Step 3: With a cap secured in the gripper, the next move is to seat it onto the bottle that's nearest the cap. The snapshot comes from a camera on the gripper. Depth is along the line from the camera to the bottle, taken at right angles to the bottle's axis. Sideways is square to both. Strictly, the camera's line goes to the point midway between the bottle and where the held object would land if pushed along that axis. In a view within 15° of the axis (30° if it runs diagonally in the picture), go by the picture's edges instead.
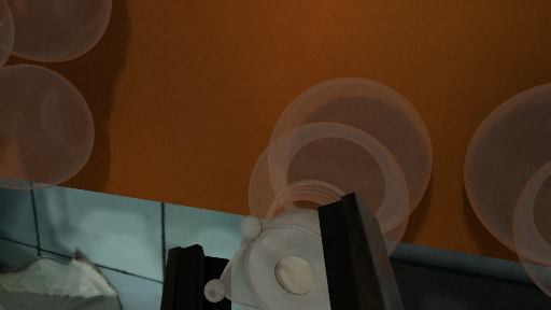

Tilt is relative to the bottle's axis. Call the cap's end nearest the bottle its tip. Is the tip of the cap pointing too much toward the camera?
No
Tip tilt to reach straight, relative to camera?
3° toward the camera.
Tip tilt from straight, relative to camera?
3° away from the camera.
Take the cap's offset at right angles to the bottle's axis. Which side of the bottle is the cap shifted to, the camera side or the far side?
The far side, 1.9 mm.
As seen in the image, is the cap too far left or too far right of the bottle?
Too far right
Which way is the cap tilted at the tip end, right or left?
Right
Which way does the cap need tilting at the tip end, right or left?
Left
